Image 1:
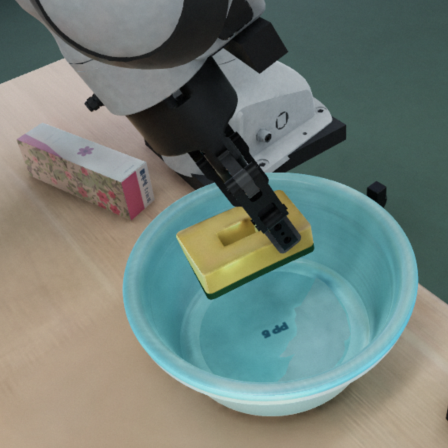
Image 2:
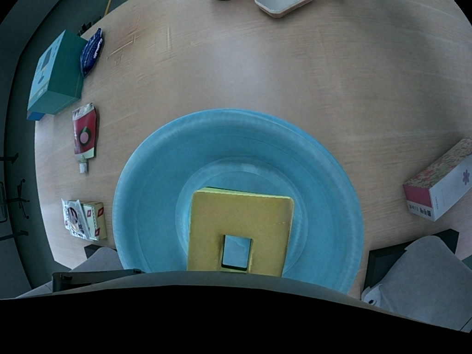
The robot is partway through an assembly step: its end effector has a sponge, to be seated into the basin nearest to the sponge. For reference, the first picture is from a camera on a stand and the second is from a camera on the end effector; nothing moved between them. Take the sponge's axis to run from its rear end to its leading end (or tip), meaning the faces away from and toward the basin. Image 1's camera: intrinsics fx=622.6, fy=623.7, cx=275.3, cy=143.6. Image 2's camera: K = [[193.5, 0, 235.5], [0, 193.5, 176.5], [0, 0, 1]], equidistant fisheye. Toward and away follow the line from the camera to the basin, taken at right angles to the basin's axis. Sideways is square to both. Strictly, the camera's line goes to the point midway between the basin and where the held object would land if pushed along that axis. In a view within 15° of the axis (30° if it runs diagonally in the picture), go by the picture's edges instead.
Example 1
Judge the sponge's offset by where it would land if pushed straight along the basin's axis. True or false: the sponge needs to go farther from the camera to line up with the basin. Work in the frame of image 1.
False

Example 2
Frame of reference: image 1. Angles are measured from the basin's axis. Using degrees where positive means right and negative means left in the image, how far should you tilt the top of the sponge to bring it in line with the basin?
7°

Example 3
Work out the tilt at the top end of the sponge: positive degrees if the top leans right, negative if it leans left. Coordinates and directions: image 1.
-7°

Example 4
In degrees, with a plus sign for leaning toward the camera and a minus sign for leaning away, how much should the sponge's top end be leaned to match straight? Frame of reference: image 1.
+6°

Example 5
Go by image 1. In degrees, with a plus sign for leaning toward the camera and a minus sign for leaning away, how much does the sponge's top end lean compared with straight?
-6°

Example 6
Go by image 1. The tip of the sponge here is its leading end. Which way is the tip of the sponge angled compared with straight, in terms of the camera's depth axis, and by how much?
Toward the camera, 6°

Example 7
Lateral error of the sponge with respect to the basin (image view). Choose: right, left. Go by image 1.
Left

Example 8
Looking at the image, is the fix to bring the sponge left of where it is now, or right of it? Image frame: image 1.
The fix is to bring it right.

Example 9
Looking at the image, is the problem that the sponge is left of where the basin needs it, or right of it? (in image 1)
It's left of it.
